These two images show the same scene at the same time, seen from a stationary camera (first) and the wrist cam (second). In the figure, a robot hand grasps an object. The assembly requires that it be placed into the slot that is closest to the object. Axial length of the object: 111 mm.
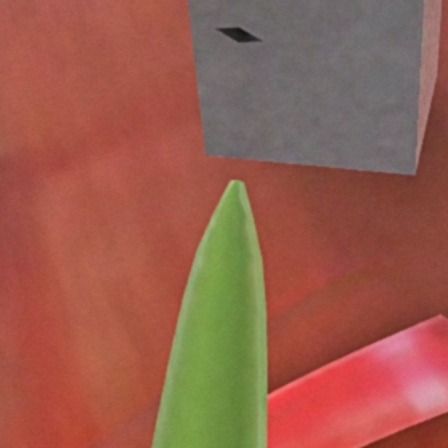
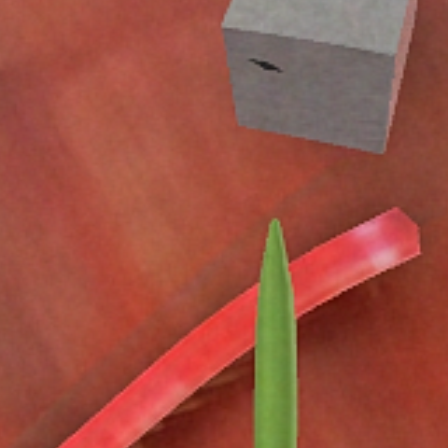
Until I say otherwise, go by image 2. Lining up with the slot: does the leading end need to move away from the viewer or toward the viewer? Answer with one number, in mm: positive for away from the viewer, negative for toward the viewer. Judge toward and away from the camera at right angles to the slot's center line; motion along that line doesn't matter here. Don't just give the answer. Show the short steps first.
Image 2: leading end at [275, 219], slot at [266, 65]
Image 1: leading end at [237, 180], slot at [238, 34]
Let g be the gap along the axis, d the offset away from image 2's camera, and s the offset to the right in image 2
s ≈ 9.5 mm
In image 2 it looks 23.7 mm out along the axis: 0.78 g + 0.63 d - 0.03 s = 23.7
In image 1 it looks 11.3 mm across the axis (down is positive): 0.59 d + 0.8 s = 11.3
Solving: g = 25.7 mm, d = 6.3 mm
=> -6.3

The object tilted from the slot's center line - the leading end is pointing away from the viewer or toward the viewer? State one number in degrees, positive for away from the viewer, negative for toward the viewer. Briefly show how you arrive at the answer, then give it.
If it were straight, the object would be seen about 62° from end-on
It's seen about 61° from end-on
Its rear end leans 62 - 61 = 1° toward the viewer, so its leading end points away from the viewer
=> 1
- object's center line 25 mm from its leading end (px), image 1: [217, 368]
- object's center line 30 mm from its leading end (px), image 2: [276, 393]
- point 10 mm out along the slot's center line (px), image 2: [251, 108]
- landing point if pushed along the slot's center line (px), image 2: [310, 102]
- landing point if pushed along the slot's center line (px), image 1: [298, 89]
